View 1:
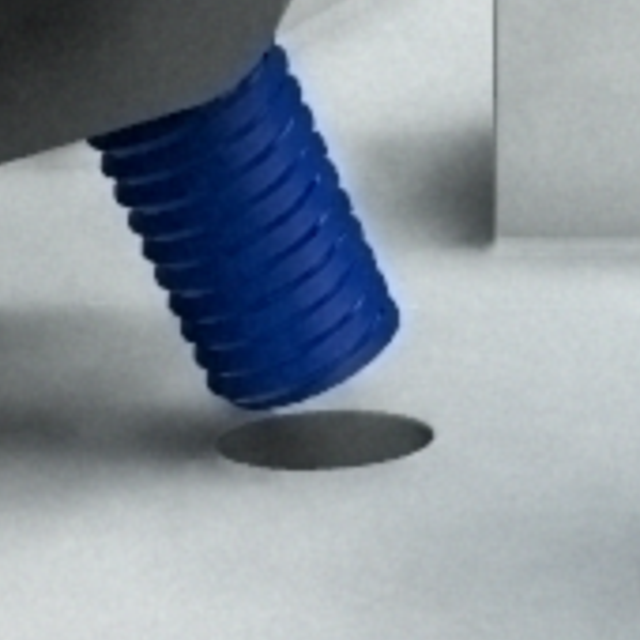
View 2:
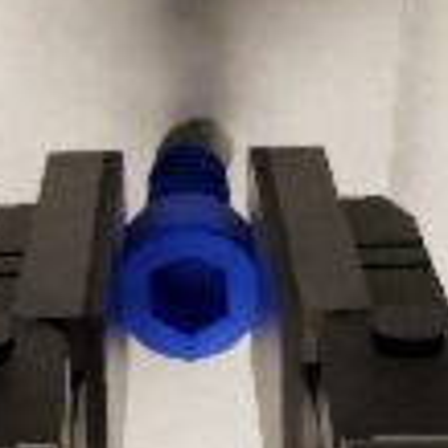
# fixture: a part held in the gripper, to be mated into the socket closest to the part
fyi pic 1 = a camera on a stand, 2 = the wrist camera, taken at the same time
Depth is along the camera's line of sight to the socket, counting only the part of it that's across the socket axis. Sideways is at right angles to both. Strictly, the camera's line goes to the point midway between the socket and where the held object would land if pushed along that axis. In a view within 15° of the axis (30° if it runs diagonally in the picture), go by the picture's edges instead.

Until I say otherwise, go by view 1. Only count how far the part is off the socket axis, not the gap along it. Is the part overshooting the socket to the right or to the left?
left
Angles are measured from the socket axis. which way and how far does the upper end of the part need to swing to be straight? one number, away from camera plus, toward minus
+13°
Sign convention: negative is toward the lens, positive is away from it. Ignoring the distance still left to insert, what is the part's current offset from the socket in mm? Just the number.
-2
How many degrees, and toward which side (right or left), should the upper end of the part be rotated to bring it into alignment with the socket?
21° to the right
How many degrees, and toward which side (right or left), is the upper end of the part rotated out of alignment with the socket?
21° to the left
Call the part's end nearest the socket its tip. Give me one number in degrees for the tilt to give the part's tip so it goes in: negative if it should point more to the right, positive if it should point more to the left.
+21°
